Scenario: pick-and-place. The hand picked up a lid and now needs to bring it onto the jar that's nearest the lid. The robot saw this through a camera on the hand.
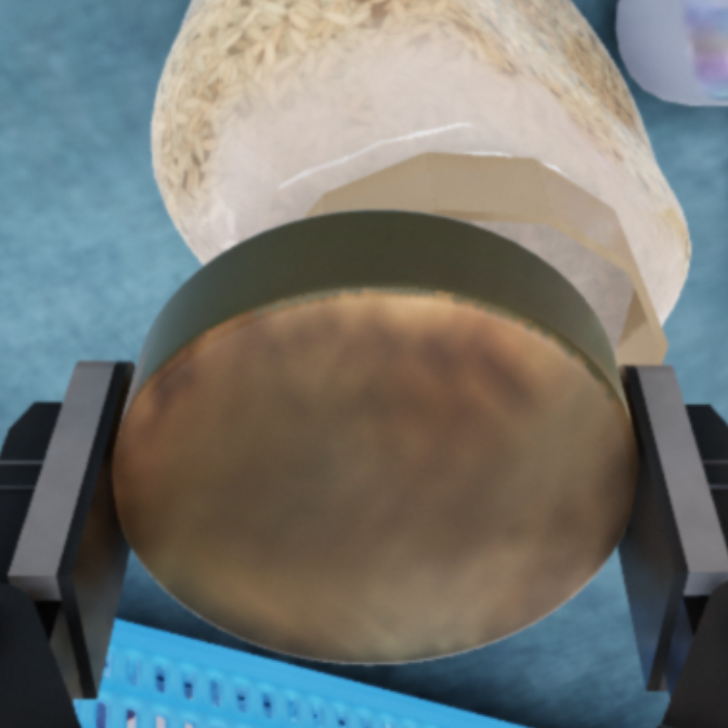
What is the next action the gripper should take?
Tilt the lid's tail end 4° right and 3° farther from the camera, pivoting on its leading end. Move the lid 12.0 mm right and 1.6 mm farther from the camera. Then slide it straight on.
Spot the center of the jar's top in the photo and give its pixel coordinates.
(463, 379)
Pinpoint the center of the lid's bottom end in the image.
(379, 408)
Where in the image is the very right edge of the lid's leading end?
(618, 384)
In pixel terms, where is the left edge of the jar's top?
(256, 409)
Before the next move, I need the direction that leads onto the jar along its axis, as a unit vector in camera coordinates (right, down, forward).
[-0.12, -0.59, 0.80]
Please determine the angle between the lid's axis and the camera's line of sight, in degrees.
41°
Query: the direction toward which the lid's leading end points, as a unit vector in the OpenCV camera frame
[-0.06, -0.56, 0.83]
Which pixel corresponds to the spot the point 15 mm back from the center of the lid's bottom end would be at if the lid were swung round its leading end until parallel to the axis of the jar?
(387, 490)
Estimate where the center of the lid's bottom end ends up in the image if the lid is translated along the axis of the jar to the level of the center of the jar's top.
(377, 383)
